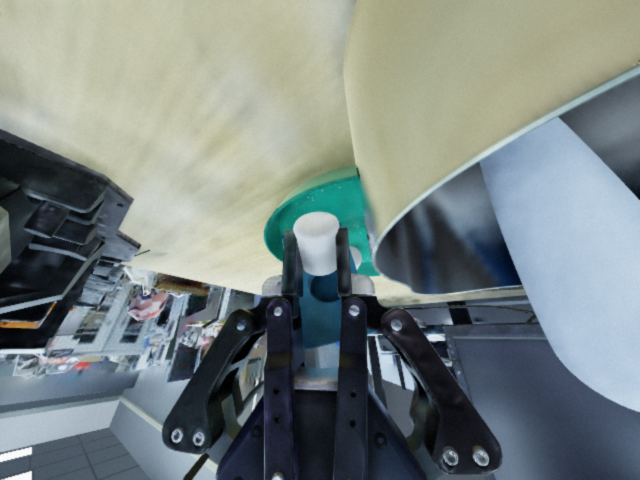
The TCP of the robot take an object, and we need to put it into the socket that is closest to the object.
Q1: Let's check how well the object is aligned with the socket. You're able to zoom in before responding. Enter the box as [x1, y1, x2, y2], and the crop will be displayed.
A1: [250, 190, 380, 320]
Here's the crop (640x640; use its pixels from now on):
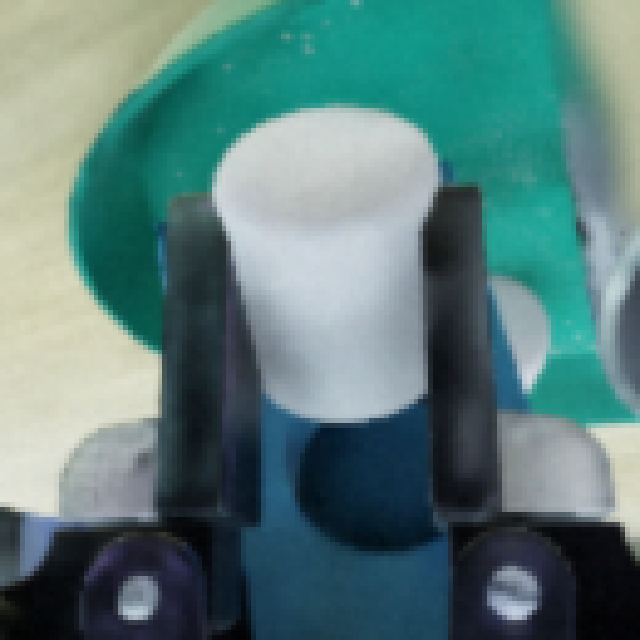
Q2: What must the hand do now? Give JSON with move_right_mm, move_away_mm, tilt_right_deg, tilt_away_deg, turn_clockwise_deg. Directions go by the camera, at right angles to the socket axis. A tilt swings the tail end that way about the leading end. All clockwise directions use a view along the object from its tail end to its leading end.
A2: {"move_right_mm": 3.0, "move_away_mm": -7.7, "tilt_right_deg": 0, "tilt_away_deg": -22, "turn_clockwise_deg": 0}
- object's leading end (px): (350, 350)
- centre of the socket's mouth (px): (382, 450)
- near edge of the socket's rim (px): (396, 553)
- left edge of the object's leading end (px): (252, 363)
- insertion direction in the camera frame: [0.06, 0.47, 0.88]
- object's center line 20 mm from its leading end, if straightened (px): (341, 288)
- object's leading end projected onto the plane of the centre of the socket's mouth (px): (359, 406)
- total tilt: 21.7 degrees
